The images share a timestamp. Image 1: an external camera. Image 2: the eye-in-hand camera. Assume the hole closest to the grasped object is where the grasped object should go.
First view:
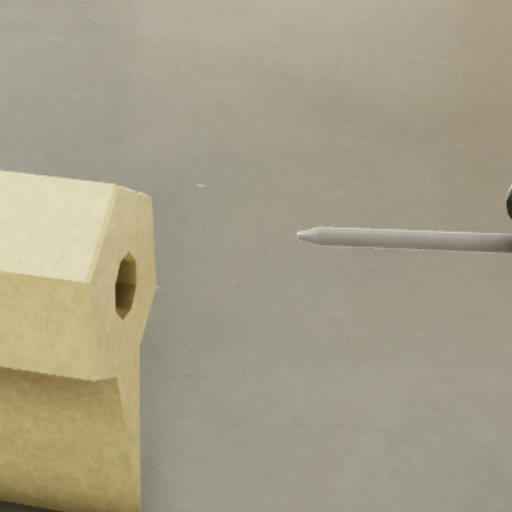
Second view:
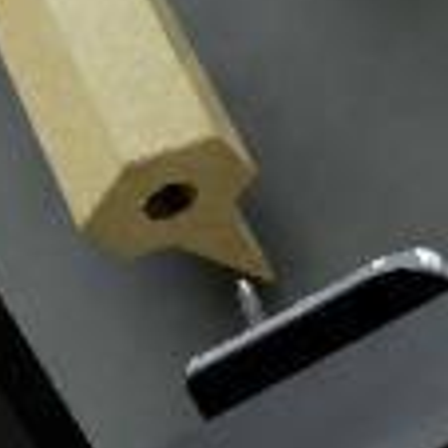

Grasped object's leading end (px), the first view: (297, 235)
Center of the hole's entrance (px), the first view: (125, 285)
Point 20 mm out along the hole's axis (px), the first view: (284, 307)
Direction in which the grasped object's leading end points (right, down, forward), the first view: [-0.96, -0.10, 0.28]
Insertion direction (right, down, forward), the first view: [-0.96, -0.17, 0.20]
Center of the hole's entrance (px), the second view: (170, 201)
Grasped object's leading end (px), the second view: (240, 280)
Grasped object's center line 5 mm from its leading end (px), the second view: (254, 310)
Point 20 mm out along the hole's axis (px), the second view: (227, 317)
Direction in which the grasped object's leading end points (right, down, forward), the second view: [-0.40, -0.74, 0.54]
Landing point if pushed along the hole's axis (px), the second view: (181, 161)
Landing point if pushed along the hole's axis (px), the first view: (137, 215)
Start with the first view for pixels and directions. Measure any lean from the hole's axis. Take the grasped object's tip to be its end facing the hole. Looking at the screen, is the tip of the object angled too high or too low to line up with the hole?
Too low
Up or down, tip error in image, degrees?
Down 5°
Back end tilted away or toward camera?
toward
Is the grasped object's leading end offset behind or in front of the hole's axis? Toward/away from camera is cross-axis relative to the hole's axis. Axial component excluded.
Behind
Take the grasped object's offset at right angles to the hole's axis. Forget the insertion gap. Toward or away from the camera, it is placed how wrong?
Too far away from the camera
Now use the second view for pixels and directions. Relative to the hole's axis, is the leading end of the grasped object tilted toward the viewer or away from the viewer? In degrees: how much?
5 deg away
